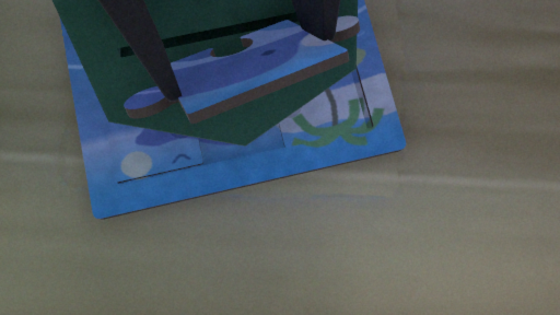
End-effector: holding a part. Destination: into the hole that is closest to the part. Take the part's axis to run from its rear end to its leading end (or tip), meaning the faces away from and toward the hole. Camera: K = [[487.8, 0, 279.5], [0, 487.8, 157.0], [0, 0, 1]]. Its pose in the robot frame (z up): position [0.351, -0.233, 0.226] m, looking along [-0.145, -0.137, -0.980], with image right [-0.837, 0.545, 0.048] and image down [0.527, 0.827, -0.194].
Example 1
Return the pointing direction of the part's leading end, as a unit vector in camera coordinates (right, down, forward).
[-0.35, -0.42, 0.84]

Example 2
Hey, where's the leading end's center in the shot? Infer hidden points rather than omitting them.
[227, 46]

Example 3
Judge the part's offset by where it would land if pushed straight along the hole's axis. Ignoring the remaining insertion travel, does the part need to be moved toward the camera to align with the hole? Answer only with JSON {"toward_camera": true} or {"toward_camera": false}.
{"toward_camera": false}

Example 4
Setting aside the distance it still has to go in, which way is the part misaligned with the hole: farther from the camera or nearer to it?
Nearer

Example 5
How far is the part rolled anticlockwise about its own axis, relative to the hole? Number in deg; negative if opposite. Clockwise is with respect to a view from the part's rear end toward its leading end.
4.7

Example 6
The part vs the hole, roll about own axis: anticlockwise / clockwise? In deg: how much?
anticlockwise, 4.7°

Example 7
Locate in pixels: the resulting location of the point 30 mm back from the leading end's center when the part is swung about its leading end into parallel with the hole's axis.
[244, 110]

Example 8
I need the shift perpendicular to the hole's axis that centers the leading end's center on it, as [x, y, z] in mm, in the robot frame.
[0.5, 1.7, -2.8]

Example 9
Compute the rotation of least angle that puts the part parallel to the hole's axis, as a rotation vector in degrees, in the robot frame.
[-14, 11, -8]

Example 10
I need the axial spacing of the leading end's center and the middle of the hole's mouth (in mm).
13.9 mm

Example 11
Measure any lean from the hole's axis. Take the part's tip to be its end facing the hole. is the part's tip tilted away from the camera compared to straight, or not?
yes

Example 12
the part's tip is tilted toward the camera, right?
no

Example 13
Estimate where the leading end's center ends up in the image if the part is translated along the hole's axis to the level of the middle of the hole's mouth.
[220, 22]

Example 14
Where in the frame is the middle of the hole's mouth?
[222, 31]

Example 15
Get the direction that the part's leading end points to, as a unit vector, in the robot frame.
[-0.05, -0.65, -0.76]
